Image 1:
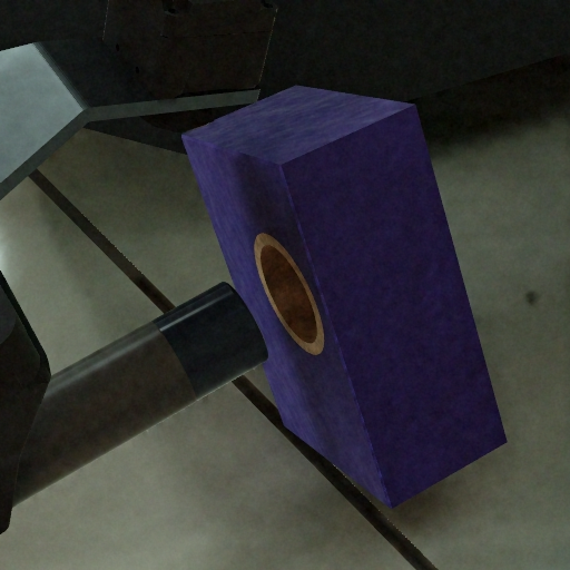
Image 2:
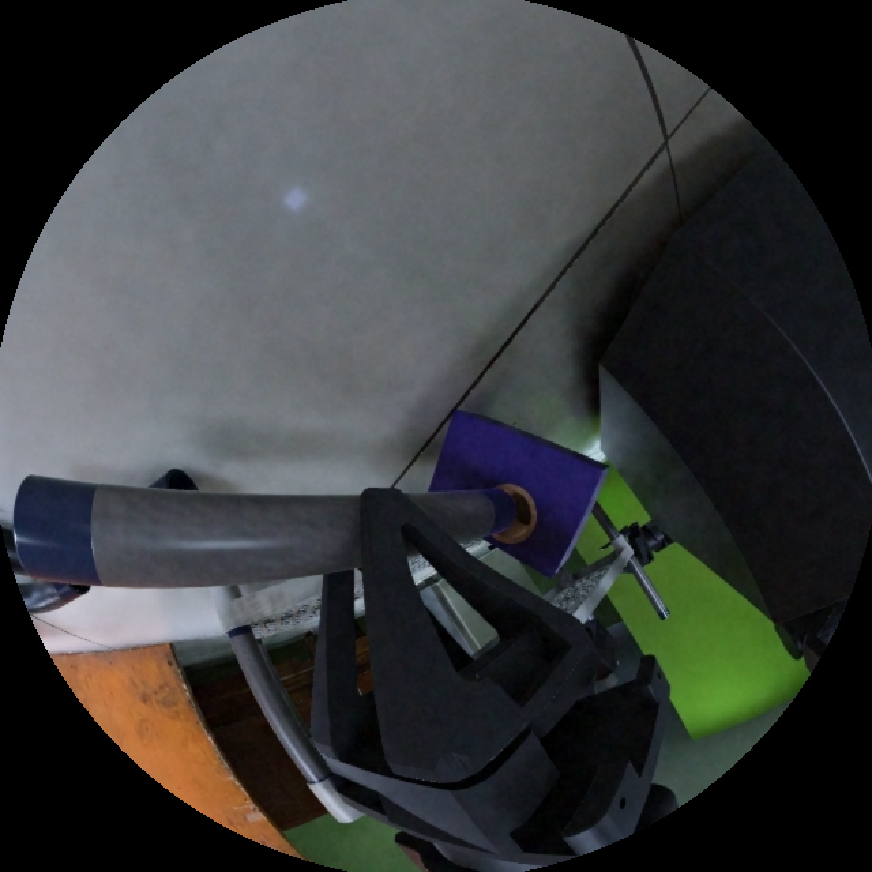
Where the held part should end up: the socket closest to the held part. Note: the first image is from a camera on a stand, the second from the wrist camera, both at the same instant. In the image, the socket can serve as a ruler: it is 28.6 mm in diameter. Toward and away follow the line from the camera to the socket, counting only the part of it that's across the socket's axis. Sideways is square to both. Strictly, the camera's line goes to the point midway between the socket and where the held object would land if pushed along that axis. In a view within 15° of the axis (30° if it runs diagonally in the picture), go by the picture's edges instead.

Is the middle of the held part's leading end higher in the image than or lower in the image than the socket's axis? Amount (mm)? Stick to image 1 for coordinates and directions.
lower, 1.2 mm
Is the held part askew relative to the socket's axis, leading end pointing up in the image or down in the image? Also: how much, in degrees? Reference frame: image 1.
up, 3.2 degrees
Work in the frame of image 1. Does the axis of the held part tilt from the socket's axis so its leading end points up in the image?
yes
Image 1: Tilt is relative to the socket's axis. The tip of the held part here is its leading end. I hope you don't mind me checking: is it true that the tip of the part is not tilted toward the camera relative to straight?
No
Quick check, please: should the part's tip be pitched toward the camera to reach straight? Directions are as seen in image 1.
No
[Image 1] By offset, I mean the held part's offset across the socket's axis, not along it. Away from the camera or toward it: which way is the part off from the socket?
away
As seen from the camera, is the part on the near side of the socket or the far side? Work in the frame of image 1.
far
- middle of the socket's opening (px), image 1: [288, 294]
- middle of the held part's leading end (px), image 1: [245, 320]
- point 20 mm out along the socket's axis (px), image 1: [222, 326]
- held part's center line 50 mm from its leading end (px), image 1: [77, 415]
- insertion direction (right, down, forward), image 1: [0.85, -0.42, 0.31]
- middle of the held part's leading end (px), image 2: [496, 510]
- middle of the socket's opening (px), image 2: [508, 514]
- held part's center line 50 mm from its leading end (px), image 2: [435, 520]
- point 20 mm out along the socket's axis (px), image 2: [492, 520]
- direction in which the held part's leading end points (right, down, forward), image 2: [0.66, 0.11, 0.74]
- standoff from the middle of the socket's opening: 12.6 mm
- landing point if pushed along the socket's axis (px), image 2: [506, 506]
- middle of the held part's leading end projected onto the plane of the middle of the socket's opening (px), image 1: [285, 300]
